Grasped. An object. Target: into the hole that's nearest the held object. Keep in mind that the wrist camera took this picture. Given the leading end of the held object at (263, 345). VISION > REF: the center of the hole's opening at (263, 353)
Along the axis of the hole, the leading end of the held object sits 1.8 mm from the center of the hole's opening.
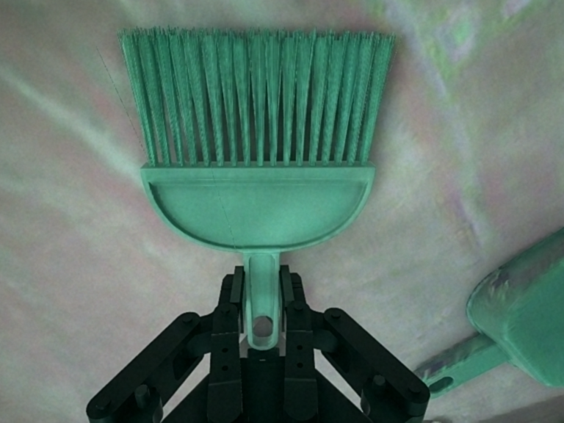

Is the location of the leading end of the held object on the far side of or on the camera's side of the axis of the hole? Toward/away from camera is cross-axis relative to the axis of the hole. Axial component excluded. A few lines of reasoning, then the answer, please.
Leading end at (263, 345), hole at (263, 353)
Gap along the axis ≈ 1.8 mm
Pushed straight in, it lands at (263, 347)
Its miss has a component of 6.0 px away from the camera
Scale that way ≈ 1.17 px/mm
Offset = 6.0 / 1.17 = 5.1 mm
=> far side
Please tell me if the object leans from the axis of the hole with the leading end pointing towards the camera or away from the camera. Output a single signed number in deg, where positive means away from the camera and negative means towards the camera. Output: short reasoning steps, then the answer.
Leading end at (263, 345)
50 mm back along its center line: (262, 289)
If it were straight, that would be at (260, 290)
The difference has a component of 0.7 px away from the camera
At about 1.04 px/mm, that's 0.7 / 1.04 = 0.7 mm
Its rear end leans asin(0.7 / 50) = 1° that way, so its leading end points towards the camera
=> -1
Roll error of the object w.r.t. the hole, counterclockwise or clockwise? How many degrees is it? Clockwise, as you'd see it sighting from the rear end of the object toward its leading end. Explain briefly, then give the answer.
Across its leading end, its midline runs from (255, 346) to (271, 345)
Matched to the hole, that would run from (255, 345) to (271, 345)
So it's rolled about 2° counterclockwise
=> counterclockwise, 2°
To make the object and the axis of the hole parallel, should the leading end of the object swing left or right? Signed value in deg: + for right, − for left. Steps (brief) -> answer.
Leading end at (263, 345)
50 mm back along its center line: (262, 289)
If it were straight, that would be at (260, 290)
The difference has a component of 1.9 px right
At about 1.57 px/mm, that's 1.9 / 1.57 = 1.2 mm
Its rear end leans asin(1.2 / 50) = 1° that way, so its leading end points left
=> 1
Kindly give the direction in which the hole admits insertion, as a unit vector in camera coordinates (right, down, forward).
[0.01, 0.89, 0.46]
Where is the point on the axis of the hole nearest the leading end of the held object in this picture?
(263, 351)
